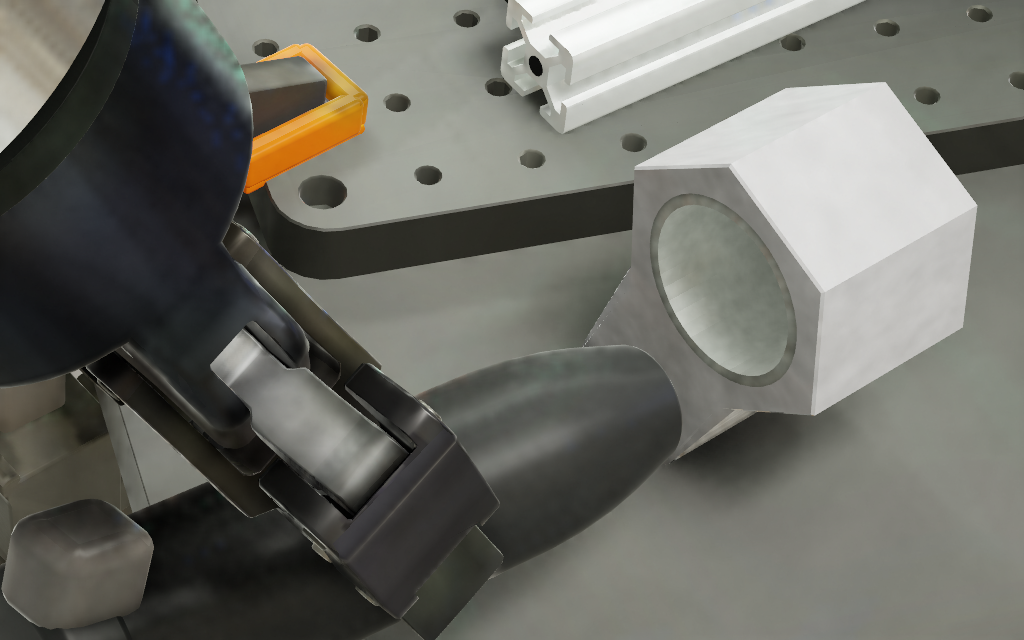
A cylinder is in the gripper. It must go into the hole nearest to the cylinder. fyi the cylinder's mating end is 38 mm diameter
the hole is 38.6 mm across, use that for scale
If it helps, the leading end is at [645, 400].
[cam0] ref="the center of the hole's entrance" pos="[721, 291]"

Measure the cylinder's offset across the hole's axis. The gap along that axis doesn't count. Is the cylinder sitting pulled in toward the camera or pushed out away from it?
Pushed out away from the camera, 9 mm.
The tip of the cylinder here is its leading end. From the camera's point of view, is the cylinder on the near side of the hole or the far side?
The far side.
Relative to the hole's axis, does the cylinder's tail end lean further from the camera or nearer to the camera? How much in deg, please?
4° nearer
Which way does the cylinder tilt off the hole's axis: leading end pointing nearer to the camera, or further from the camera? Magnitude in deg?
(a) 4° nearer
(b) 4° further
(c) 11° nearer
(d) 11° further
b
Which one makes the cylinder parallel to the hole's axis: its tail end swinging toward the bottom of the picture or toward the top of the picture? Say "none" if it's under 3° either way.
down
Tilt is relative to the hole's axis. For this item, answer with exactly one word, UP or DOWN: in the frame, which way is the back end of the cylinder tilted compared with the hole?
UP
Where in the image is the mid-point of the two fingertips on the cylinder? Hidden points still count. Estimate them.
[387, 535]
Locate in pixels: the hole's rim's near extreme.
[768, 263]
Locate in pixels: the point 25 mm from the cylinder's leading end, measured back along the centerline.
[553, 441]
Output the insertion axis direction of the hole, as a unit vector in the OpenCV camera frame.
[0.76, -0.41, 0.51]
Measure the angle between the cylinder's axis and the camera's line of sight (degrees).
54
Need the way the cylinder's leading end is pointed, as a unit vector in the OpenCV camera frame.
[0.76, -0.32, 0.56]
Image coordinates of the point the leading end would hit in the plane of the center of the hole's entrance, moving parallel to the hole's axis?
[727, 353]
